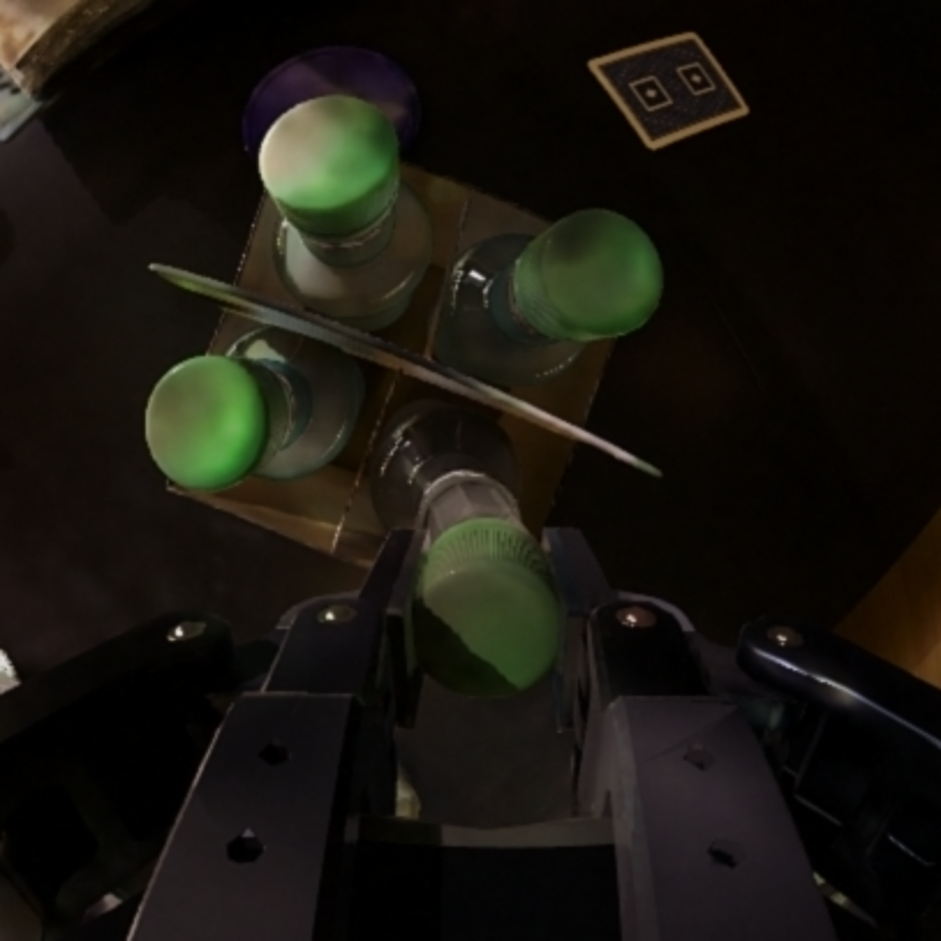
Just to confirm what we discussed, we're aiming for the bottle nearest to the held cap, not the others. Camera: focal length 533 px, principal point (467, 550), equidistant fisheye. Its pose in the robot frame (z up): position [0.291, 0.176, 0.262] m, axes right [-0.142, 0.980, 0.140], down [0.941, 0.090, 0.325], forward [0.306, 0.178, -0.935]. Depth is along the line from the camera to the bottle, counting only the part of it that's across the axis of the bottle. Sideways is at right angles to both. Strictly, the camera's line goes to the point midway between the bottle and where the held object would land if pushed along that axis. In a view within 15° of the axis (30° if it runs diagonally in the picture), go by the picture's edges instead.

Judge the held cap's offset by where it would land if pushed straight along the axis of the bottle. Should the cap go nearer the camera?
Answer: Yes
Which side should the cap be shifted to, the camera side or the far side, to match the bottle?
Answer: The camera side, 4.0 mm.
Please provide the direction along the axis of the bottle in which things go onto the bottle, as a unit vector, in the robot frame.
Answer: [0.00, 0.00, -1.00]
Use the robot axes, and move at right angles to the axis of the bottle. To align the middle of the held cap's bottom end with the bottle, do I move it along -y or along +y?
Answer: -y
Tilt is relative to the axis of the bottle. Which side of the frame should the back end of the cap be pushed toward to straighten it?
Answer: Right
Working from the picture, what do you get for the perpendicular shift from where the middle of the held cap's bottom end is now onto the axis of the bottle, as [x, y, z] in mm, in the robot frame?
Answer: [-4.2, -0.8, 0.0]
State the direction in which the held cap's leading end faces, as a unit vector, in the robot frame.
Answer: [-0.04, 0.17, -0.99]
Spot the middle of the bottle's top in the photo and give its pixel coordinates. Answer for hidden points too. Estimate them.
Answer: (483, 553)
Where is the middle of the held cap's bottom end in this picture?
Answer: (486, 579)
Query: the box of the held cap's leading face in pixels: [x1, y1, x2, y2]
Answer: [422, 517, 550, 635]
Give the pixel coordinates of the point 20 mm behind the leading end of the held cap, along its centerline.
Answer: (486, 628)
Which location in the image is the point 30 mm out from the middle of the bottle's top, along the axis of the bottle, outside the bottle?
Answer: (518, 622)
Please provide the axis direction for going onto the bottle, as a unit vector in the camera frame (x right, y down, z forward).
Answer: [-0.14, -0.33, 0.94]
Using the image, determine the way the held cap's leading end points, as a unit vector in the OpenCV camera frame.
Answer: [0.03, -0.34, 0.94]
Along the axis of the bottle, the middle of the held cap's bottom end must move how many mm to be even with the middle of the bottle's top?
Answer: 2.7 mm
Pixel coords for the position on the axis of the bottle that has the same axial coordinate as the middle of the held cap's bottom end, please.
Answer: (486, 558)
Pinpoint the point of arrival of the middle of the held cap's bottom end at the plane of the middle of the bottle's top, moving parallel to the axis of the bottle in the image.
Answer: (484, 574)
